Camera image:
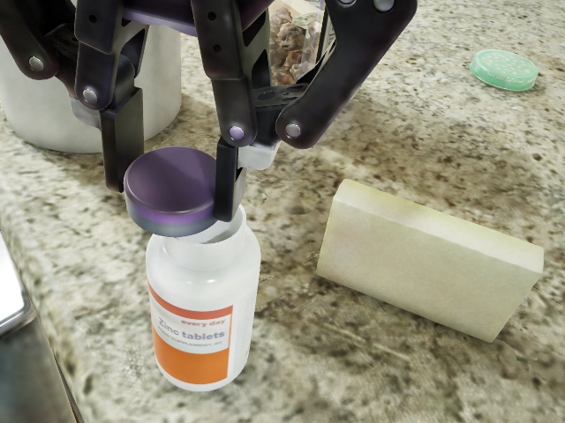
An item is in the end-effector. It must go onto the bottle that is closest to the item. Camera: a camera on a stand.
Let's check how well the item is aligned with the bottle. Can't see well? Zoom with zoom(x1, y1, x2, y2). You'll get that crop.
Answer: zoom(40, 80, 290, 330)
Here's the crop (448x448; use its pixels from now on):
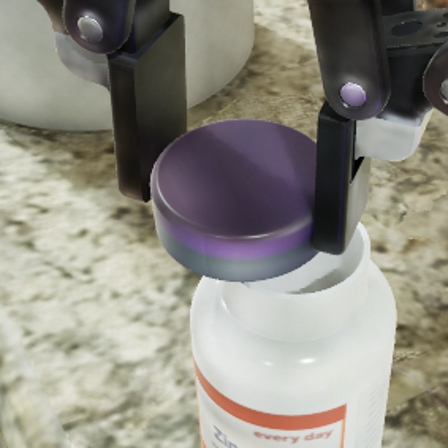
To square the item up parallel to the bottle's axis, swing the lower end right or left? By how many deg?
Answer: left, 1°
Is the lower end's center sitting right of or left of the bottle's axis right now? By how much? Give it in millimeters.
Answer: left, 11.1 mm
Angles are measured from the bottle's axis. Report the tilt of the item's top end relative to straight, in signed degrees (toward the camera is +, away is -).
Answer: +2°
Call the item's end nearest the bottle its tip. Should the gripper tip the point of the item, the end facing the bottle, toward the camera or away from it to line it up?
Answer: Toward the camera
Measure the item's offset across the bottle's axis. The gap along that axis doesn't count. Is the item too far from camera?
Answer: Yes
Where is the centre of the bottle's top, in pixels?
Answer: [296, 244]
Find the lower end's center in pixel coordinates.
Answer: [246, 217]
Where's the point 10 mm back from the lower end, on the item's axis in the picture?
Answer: [244, 185]
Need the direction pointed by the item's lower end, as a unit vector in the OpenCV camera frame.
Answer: [-0.10, 0.69, 0.71]
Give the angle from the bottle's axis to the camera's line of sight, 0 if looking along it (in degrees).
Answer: 46°
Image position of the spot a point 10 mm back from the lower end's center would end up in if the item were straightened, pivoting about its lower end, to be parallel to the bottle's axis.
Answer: [245, 184]
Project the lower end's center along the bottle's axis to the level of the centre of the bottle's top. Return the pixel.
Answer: [246, 233]
